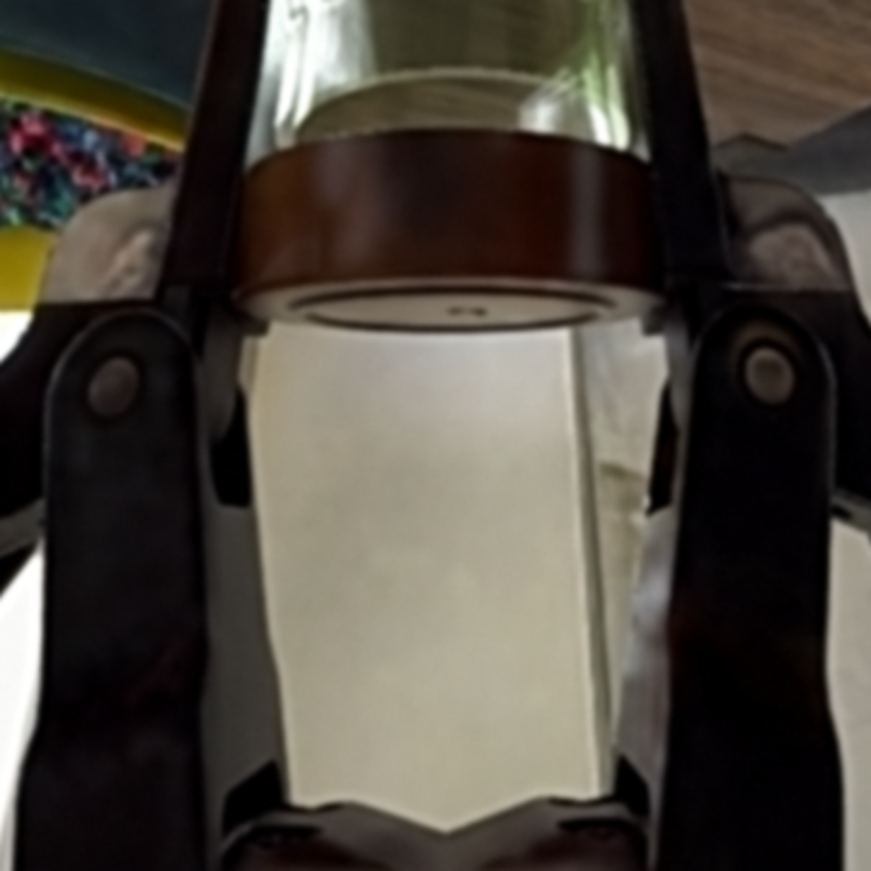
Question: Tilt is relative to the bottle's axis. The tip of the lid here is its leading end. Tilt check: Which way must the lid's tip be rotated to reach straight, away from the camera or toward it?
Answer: The tip must be rotated 5.2° away from the camera.

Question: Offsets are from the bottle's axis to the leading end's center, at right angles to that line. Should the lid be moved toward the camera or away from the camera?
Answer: toward the camera

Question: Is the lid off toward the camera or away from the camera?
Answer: away from the camera

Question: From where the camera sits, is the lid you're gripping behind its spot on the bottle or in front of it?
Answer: Behind
